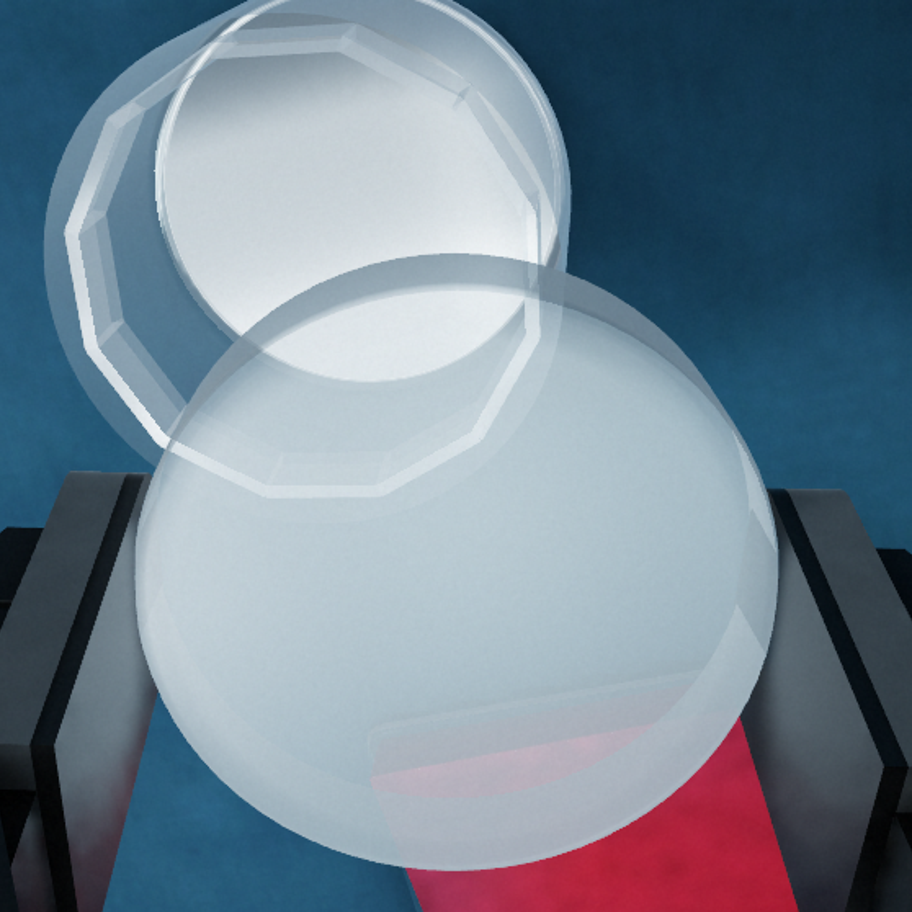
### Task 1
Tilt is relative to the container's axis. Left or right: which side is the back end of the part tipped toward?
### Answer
Right
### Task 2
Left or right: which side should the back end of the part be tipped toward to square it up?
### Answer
Left
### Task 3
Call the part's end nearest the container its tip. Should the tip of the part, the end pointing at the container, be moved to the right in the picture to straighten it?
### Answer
Yes
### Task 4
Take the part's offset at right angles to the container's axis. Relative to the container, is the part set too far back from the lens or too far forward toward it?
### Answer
Too far back from the lens, 12 mm.
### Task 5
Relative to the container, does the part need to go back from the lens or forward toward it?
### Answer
Forward toward the lens, 12 mm.
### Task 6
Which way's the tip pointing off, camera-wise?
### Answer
Away from the camera.
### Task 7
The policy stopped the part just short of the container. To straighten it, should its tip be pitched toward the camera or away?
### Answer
Its tip should be pitched toward the camera.
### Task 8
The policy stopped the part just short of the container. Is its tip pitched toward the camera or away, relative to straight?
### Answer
Its tip is pitched away from the camera.
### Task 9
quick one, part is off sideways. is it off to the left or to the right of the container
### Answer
to the right
